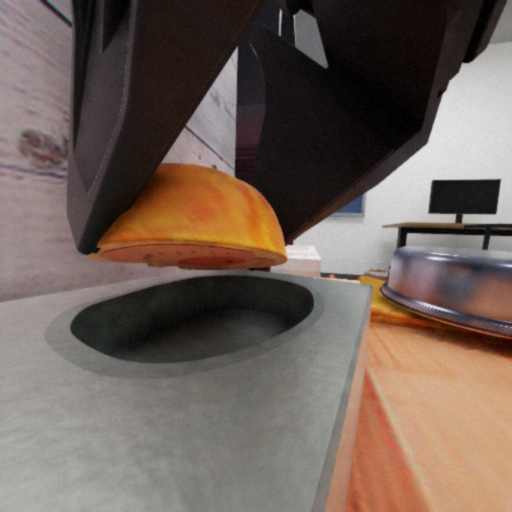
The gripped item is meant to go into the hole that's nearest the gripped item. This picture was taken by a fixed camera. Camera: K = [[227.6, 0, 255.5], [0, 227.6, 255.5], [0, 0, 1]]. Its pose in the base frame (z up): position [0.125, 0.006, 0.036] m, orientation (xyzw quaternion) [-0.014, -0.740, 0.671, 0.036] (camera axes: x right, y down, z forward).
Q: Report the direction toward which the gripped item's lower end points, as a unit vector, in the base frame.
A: [-0.05, 0.24, -0.97]
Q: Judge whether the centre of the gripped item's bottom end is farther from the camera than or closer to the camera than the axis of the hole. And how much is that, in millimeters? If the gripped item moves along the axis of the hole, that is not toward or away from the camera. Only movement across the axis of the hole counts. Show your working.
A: Lower end at (207, 262), hole at (220, 296)
Gap along the axis ≈ 8.7 mm
Pushed straight in, it lands at (206, 290)
Its miss has a component of 6.7 px farther from the camera
Scale that way ≈ 0.87 px/mm
Offset = 6.7 / 0.87 = 7.7 mm
Final answer: 7.7 mm farther
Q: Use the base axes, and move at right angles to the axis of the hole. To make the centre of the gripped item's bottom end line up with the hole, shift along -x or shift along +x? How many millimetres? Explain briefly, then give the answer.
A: Move right ≈ 4.0 mm, along [-0.99, -0.11, 0.00]
Move farther from the camera ≈ -7.7 mm, along [0.11, -0.99, 0.00]
x: 4.0 × -0.99 + -7.7 × 0.11 = -4.8 mm
Final answer: 4.8 mm -x
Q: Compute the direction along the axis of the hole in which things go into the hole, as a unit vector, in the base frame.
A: [0.00, 0.00, -1.00]
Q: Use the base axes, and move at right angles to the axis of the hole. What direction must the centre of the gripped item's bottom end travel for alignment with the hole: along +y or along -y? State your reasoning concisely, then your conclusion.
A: Move right ≈ 4.0 mm, along [-0.99, -0.11, 0.00]
Move farther from the camera ≈ -7.7 mm, along [0.11, -0.99, 0.00]
y: 4.0 × -0.11 + -7.7 × -0.99 = 7.2 mm
Final answer: +y
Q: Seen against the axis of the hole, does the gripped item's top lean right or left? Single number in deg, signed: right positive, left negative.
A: -1
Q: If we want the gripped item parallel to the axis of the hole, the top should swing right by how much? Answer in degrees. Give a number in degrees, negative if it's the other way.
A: 1
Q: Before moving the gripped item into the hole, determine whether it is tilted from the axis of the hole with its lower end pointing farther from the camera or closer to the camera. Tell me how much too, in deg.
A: 14° closer
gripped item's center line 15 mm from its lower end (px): (207, 216)
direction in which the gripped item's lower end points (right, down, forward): [0.03, 0.99, -0.14]
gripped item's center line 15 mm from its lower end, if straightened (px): (207, 214)
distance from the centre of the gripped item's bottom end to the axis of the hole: 8.7 mm
